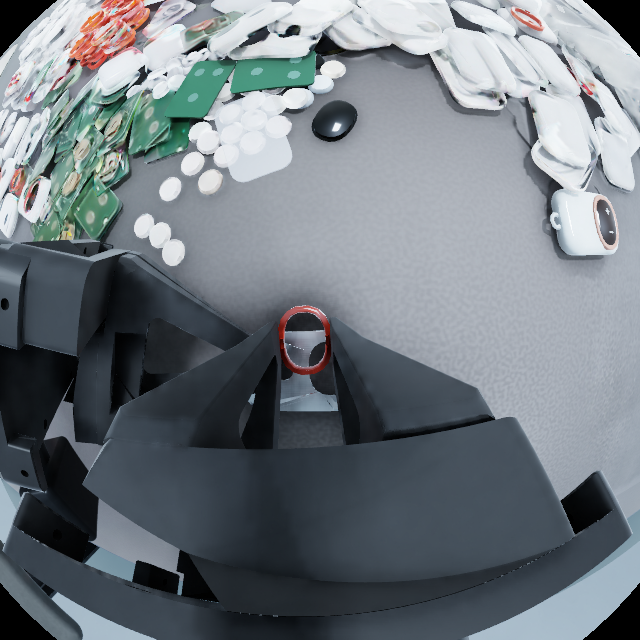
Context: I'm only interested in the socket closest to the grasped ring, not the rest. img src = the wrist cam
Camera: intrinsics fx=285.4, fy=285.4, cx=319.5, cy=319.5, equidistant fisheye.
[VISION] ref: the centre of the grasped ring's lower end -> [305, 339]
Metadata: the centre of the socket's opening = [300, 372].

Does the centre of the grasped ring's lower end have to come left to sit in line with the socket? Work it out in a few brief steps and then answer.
Leading end at [305, 339], socket at [300, 372]
Gap along the axis ≈ 2.5 mm
Pushed straight in, it lands at [305, 338]
Its miss has a component of 6.3 px right
Scale that way ≈ 2.31 px/mm
Offset = 6.3 / 2.31 = 2.7 mm
Final answer: Yes

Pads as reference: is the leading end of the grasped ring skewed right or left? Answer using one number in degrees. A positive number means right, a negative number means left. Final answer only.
0

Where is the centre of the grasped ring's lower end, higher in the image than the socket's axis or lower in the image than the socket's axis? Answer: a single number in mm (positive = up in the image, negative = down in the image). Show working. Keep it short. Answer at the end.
Leading end at [305, 339], socket at [300, 372]
Gap along the axis ≈ 2.5 mm
Pushed straight in, it lands at [305, 338]
Its miss has a component of 34.4 px up in the image
Scale that way ≈ 2.27 px/mm
Offset = 34.4 / 2.27 = 15.2 mm
Final answer: 15.2
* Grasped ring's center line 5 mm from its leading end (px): [304, 341]
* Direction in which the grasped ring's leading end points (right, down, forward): [-0.02, -0.10, 0.99]
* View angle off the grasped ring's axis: 10 degrees
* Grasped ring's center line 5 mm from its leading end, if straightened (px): [303, 341]
